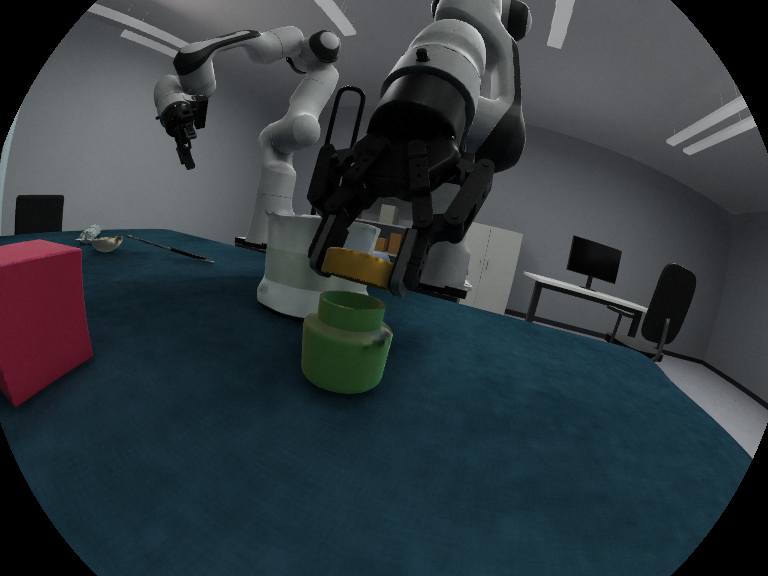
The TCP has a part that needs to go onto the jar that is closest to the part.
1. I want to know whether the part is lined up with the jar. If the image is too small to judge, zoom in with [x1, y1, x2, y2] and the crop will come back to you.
[300, 200, 420, 320]
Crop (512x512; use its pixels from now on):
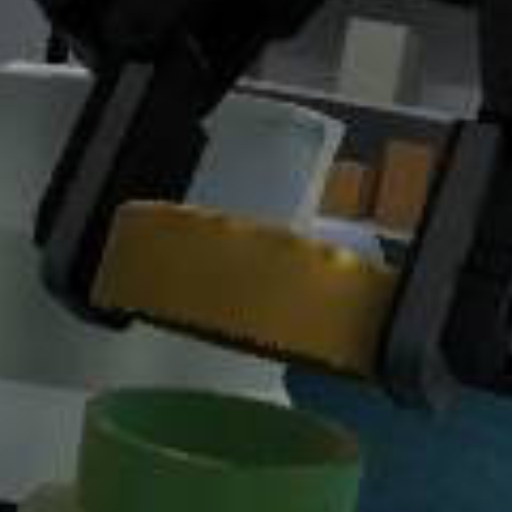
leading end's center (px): [244, 346]
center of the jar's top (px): [225, 425]
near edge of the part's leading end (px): [250, 339]
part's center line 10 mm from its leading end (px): [262, 280]
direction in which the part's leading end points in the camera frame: [-0.26, 0.96, -0.05]
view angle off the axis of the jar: 75 degrees
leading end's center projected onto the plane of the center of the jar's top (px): [231, 425]
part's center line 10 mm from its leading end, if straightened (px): [256, 279]

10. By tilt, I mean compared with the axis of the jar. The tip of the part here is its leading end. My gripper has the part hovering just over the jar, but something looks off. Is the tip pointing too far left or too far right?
Too far left.

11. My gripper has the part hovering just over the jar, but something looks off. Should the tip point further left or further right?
Further right.

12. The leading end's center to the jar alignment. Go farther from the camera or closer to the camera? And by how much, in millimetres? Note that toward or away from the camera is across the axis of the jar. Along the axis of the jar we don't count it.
Hard to tell from this view: probably between 6 mm closer and 5 mm farther. I'd look again from closer, or from another side.

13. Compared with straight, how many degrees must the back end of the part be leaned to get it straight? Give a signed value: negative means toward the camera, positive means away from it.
-14°

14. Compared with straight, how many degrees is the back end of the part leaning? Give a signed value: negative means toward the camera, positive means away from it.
+14°

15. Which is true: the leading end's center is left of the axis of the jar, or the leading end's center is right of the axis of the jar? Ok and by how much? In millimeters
1 mm right
